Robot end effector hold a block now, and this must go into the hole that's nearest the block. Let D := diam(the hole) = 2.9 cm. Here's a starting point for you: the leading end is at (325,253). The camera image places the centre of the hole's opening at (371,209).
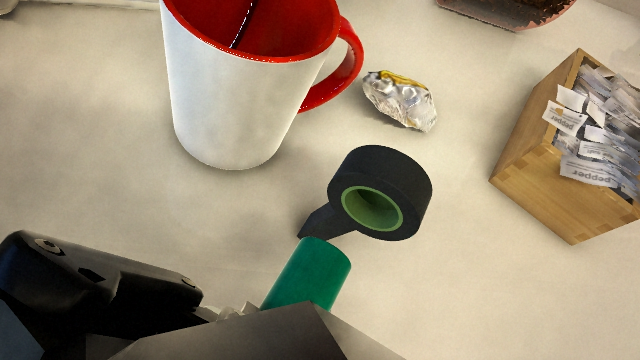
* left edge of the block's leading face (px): (300,239)
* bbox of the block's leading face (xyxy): [300, 235, 352, 270]
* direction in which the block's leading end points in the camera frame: [0.47, -0.72, 0.52]
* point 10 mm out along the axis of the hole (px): (363,224)
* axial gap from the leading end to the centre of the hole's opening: 27.9 mm
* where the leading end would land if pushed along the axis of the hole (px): (349,211)
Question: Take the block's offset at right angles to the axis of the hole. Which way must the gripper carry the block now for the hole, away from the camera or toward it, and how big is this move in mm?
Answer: Toward the camera, 11.4 mm.
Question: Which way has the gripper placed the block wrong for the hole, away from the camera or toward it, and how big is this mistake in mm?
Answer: Away from the camera, 11.4 mm.
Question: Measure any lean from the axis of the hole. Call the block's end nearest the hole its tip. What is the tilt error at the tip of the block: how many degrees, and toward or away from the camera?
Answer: 3° toward the camera
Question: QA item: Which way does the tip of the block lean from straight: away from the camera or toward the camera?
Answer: The tip leans 3° toward the camera.
